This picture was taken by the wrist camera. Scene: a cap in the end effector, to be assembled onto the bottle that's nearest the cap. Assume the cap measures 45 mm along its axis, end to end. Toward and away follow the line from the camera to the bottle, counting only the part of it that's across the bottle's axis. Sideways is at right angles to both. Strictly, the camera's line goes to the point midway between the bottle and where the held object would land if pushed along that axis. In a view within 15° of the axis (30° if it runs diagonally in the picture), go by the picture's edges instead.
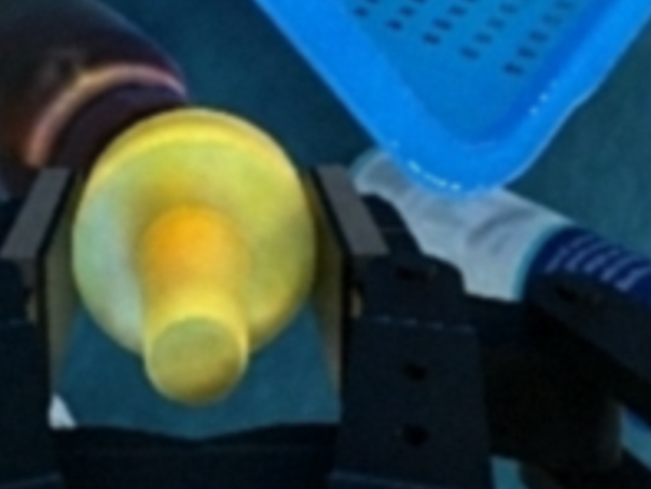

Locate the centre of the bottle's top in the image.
(155, 184)
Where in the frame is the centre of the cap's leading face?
(193, 217)
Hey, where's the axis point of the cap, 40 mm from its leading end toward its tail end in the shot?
(195, 342)
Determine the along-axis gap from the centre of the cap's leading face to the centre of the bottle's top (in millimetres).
17.6 mm
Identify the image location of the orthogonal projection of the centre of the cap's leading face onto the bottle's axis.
(195, 217)
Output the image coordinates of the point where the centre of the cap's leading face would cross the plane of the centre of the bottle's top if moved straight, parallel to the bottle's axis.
(154, 184)
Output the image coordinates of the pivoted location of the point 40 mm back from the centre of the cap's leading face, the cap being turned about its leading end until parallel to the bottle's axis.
(320, 324)
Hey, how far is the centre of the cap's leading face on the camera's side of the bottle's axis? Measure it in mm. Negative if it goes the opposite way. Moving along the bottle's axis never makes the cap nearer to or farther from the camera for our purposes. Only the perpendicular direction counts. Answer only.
0.2
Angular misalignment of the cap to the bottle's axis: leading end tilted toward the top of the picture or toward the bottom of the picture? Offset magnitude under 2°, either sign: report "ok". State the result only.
up
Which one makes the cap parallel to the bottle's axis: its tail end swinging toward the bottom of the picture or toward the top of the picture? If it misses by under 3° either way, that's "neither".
up
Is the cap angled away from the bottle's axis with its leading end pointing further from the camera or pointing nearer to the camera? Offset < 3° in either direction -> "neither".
further
